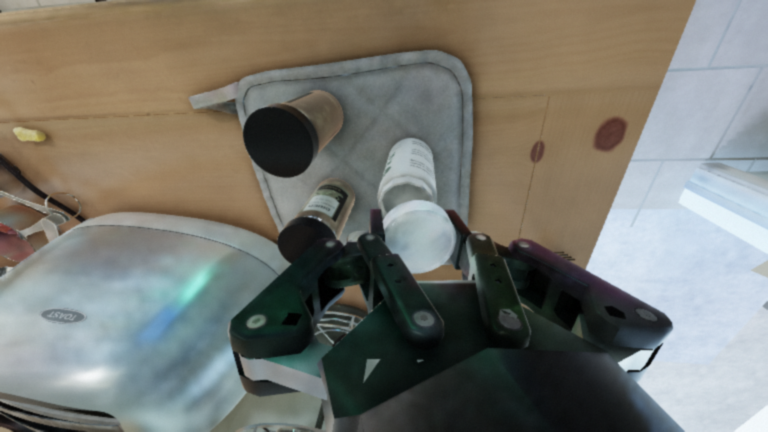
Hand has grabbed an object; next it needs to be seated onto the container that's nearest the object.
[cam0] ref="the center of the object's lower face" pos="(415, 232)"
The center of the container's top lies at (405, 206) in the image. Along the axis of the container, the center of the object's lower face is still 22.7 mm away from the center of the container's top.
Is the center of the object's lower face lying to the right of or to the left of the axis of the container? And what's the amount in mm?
Right, 6 mm
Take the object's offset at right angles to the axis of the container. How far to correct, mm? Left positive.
6 mm
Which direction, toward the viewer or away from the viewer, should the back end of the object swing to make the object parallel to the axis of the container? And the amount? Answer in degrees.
Away, 4°
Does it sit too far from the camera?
Yes.
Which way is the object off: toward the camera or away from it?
Away from the camera, 4 mm.
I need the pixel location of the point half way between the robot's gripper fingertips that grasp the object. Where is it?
(410, 221)
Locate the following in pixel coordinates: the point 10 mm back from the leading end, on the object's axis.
(418, 241)
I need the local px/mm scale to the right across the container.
1.6
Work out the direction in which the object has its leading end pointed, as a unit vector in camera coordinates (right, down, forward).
[-0.05, -0.47, 0.88]
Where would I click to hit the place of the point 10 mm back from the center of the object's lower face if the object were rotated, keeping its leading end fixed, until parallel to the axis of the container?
(415, 242)
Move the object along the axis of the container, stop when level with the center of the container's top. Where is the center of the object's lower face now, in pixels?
(415, 212)
